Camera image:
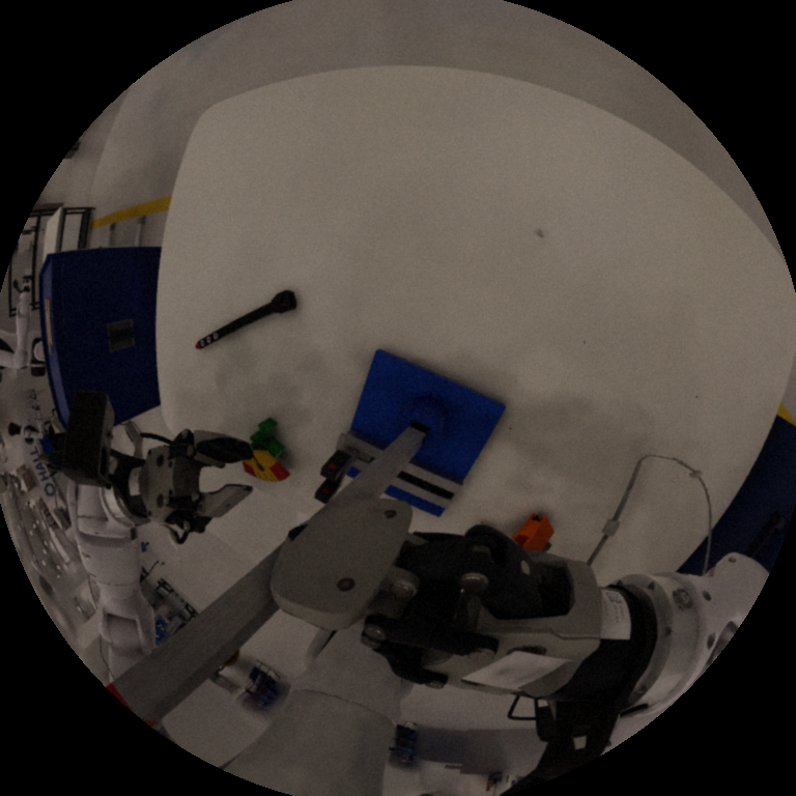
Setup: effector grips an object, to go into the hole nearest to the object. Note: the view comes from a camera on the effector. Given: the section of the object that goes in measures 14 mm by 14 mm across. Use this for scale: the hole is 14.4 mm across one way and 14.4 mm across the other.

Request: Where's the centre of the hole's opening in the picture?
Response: x=417, y=432

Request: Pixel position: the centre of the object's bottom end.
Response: x=414, y=437

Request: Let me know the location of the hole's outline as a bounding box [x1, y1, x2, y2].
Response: [405, 420, 429, 443]

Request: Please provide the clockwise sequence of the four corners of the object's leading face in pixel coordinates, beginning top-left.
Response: x=409, y=426, x=425, y=433, x=420, y=448, x=404, y=440

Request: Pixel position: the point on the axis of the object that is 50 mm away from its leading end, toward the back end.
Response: x=387, y=466

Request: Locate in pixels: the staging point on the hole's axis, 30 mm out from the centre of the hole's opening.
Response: x=409, y=450

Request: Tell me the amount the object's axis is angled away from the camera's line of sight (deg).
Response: 30°

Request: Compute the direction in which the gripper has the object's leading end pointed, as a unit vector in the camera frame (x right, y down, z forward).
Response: [0.39, -0.25, 0.88]

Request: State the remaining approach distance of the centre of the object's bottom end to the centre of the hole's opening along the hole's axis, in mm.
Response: 9.7 mm

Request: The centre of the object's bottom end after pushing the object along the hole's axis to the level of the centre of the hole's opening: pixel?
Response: x=417, y=431

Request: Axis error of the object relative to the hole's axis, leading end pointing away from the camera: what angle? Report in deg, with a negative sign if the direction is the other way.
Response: 0

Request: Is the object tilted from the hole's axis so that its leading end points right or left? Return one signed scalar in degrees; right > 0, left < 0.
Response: 9

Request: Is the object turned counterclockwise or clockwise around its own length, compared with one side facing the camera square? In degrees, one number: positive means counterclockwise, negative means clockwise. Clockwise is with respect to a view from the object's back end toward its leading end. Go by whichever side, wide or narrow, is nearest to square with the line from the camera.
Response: 21

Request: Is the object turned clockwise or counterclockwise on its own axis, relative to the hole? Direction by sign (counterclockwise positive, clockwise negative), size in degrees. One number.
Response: 5
